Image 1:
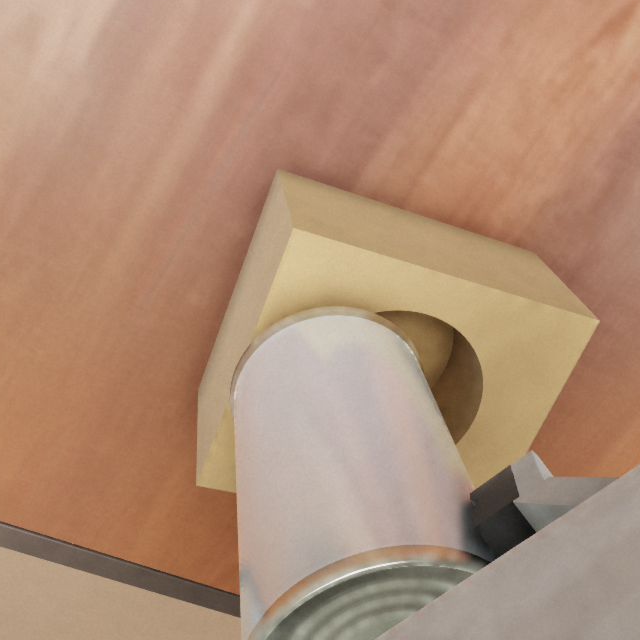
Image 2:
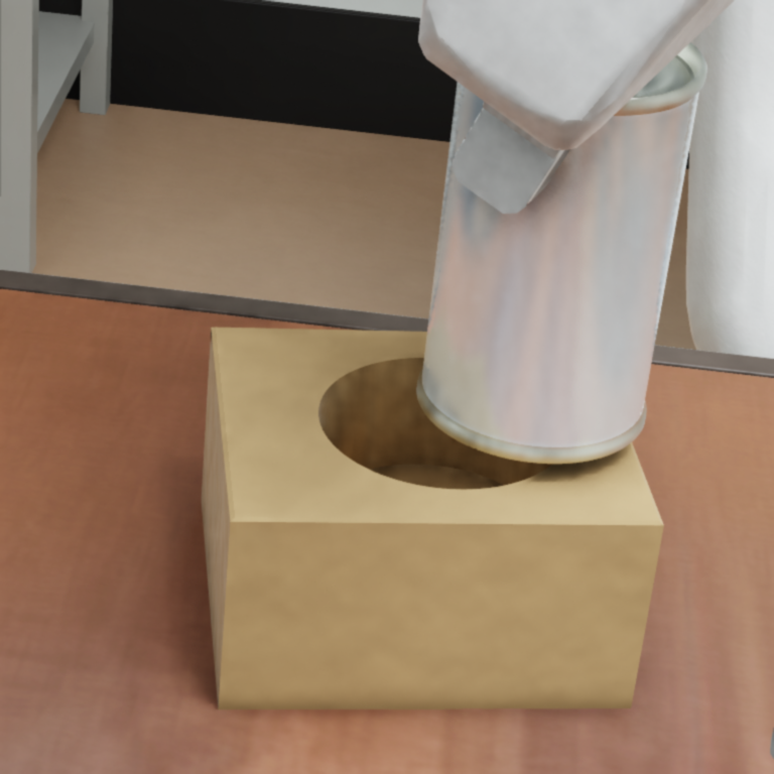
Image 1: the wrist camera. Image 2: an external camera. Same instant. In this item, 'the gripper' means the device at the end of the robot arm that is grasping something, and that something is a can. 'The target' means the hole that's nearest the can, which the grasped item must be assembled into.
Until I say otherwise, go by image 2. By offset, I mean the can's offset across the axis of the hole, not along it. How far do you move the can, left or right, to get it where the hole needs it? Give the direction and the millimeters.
19.7 mm left

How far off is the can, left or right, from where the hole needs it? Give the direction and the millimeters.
19.7 mm right

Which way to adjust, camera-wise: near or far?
Near.
